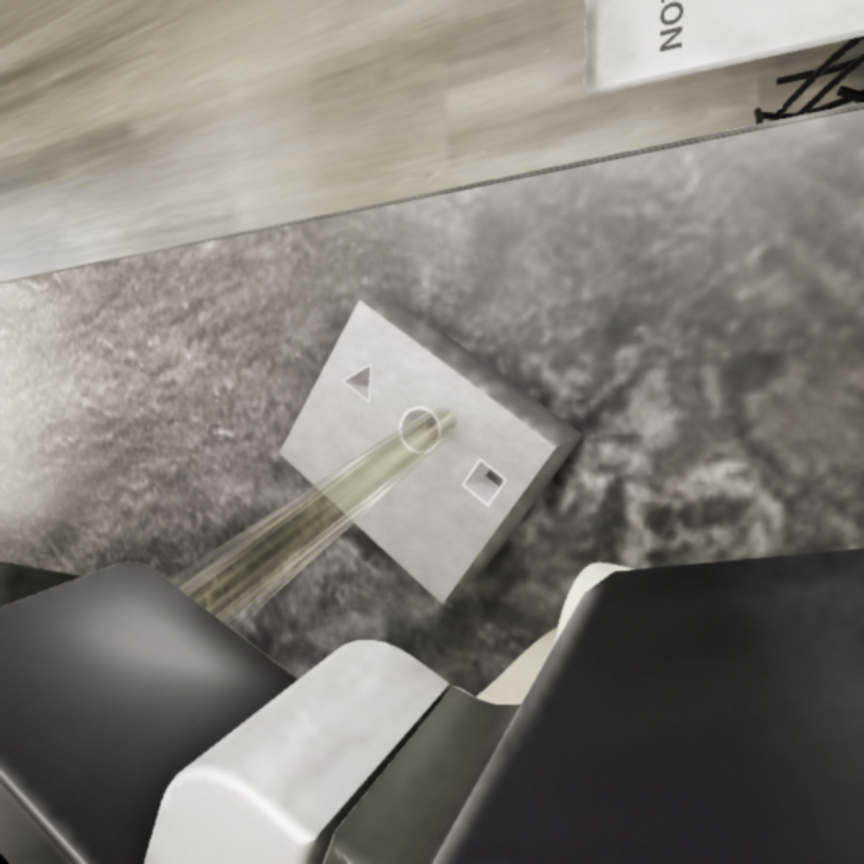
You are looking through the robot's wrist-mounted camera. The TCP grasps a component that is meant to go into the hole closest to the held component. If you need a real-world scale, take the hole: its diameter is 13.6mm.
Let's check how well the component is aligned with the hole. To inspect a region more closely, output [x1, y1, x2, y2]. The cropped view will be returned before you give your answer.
[360, 350, 520, 510]
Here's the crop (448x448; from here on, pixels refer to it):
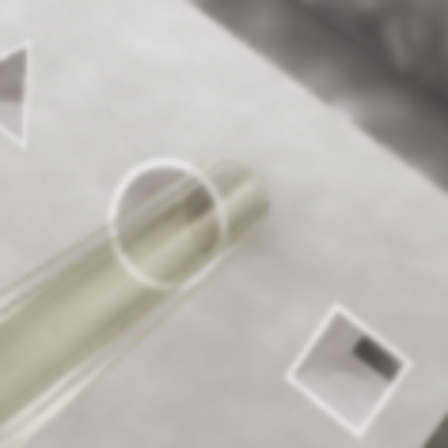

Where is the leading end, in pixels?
(224, 202)

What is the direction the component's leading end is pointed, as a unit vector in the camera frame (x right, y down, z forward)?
[0.28, -0.22, 0.93]

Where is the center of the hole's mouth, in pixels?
(166, 224)

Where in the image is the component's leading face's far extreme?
(181, 211)

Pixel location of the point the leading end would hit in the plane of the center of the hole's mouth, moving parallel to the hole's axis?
(230, 201)

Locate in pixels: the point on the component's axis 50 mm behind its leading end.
(66, 323)

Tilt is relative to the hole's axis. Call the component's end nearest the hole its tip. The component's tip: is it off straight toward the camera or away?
Away, by 8.8°.

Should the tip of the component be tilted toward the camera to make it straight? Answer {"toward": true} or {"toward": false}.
{"toward": true}

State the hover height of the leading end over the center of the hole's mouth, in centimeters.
0.15 cm

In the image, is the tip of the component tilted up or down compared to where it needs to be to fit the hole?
up

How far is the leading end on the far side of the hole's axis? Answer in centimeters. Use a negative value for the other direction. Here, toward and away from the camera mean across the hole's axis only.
-0.86

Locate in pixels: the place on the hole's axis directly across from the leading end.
(160, 225)
